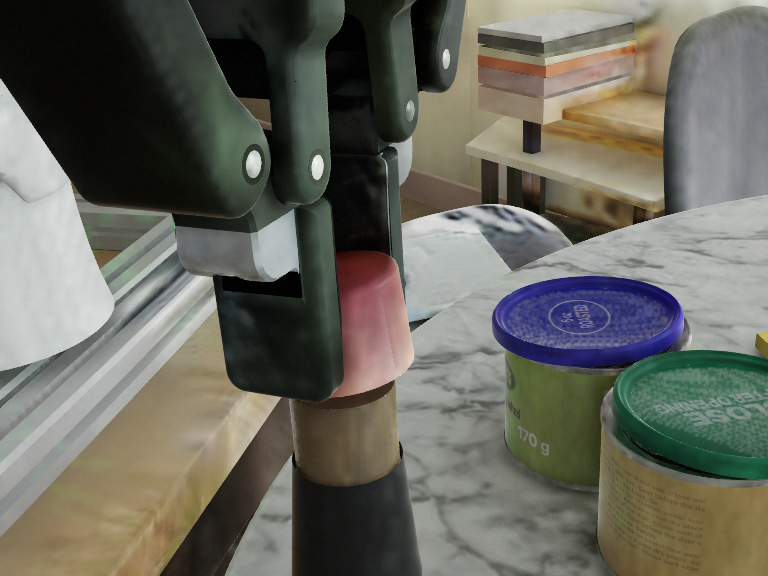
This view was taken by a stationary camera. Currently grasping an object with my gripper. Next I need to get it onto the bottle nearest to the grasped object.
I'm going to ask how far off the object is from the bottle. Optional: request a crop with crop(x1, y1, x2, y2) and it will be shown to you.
crop(220, 240, 460, 480)
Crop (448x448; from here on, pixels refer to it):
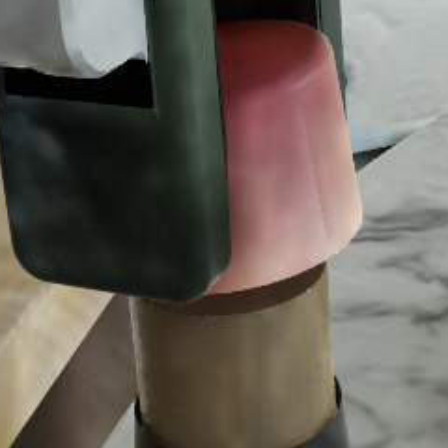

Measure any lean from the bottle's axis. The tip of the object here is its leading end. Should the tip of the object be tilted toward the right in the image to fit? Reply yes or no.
no

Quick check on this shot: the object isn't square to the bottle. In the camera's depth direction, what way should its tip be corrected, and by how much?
Away from the camera, 4°

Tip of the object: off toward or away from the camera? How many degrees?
Toward, 4°

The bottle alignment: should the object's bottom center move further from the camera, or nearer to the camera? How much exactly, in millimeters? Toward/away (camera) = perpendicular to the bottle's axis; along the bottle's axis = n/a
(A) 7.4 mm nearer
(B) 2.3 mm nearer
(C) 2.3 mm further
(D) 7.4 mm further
C

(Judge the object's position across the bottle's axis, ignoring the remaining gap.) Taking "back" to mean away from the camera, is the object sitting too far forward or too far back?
too far forward

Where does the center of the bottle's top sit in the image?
(226, 263)

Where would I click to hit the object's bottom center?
(245, 236)

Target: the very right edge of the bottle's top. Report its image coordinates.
(328, 255)

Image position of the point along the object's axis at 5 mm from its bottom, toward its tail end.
(234, 192)

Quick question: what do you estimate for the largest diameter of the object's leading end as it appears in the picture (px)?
241 px

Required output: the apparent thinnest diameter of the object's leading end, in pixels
100 px

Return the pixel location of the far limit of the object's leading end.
(241, 188)

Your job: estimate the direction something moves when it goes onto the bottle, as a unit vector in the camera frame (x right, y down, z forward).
[0.05, 0.91, 0.41]

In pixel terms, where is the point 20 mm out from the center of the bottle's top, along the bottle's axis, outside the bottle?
(212, 90)

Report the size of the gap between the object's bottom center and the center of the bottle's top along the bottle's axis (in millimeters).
4.3 mm

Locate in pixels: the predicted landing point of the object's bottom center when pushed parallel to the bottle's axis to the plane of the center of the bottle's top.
(247, 272)
